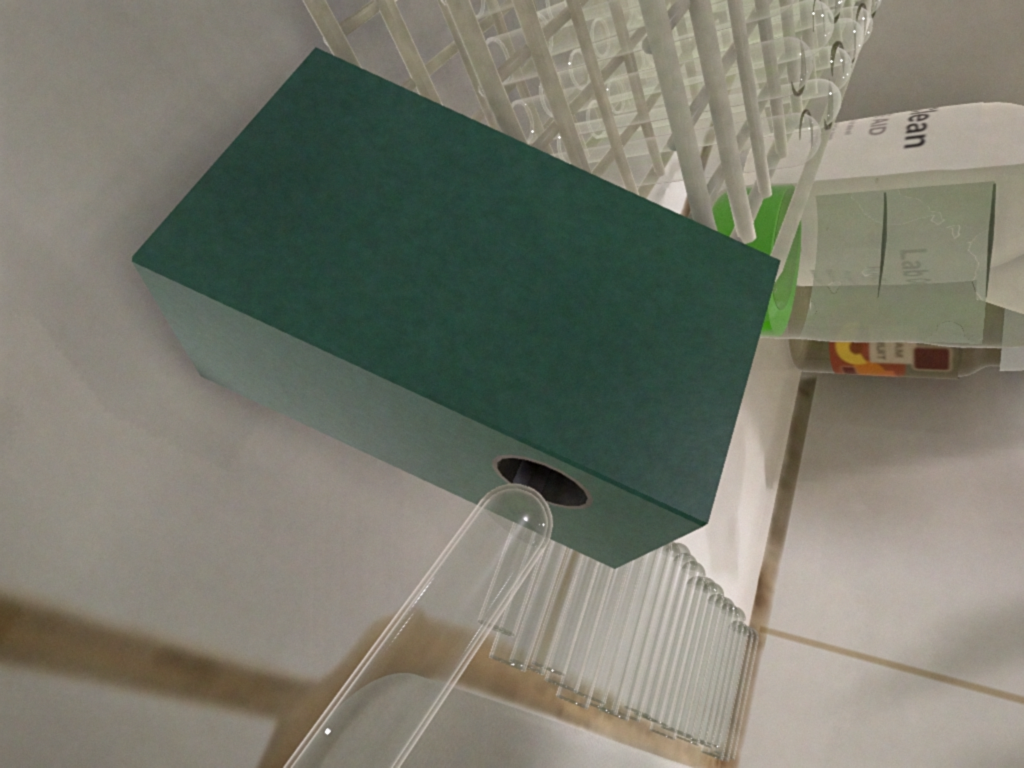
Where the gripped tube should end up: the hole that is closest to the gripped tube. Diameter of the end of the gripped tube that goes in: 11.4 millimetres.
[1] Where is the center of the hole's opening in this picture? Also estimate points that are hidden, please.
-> (541, 483)
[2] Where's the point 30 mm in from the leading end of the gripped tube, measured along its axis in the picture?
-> (405, 676)
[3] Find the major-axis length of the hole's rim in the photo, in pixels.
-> 97 px
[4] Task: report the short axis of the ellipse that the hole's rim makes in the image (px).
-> 32 px
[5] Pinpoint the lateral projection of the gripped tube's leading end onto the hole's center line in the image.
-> (540, 486)
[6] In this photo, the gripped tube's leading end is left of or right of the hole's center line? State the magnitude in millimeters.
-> left, 0.3 mm
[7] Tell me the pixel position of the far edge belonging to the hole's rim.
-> (535, 497)
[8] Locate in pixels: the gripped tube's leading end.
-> (534, 492)
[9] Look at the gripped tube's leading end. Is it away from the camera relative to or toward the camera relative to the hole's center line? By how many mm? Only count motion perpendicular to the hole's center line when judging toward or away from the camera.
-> away, 3.5 mm
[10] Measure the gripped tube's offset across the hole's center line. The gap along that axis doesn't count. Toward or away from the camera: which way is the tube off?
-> Away from the camera
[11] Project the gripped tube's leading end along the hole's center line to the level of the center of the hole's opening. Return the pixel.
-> (536, 489)
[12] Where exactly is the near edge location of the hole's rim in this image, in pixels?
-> (548, 466)
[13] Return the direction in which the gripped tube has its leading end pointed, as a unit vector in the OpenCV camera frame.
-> [0.57, -0.72, 0.41]
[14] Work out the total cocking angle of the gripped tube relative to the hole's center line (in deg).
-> 12°
